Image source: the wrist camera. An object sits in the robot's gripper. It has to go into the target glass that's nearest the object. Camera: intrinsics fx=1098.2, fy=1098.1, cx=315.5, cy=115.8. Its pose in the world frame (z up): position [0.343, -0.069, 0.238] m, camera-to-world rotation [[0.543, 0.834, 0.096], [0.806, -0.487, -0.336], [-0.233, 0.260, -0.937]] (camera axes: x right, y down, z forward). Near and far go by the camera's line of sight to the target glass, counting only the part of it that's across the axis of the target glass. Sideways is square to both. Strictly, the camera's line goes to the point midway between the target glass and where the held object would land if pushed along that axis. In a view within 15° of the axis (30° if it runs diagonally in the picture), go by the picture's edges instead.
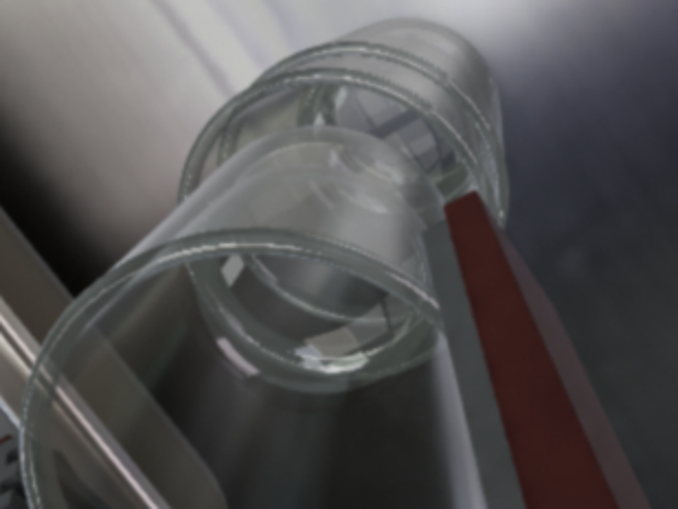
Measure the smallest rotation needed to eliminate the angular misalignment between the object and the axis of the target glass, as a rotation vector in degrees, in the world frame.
[6, -5, 0]
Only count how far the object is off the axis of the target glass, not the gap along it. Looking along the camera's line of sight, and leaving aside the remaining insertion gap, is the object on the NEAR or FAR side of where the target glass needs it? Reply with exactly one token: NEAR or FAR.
FAR
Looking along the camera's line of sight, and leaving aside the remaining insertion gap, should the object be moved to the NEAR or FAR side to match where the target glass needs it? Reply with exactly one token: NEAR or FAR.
NEAR
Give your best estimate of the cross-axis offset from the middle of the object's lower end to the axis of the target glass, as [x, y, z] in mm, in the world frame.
[-0.6, 0.5, 0.0]
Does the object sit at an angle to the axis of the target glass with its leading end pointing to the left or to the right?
left
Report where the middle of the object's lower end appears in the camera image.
(324, 246)
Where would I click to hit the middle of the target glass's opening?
(331, 232)
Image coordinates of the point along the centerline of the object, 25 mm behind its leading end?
(305, 321)
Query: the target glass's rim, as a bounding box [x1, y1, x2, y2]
[187, 84, 483, 370]
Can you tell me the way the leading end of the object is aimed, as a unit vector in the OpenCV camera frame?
[0.11, -0.28, 0.95]
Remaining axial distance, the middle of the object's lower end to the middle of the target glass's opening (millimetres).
4.3 mm
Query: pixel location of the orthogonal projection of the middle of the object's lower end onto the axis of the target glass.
(325, 242)
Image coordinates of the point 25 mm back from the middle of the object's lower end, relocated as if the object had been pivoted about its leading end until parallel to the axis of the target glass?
(281, 317)
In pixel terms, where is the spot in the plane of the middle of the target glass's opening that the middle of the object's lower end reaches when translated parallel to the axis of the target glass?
(330, 236)
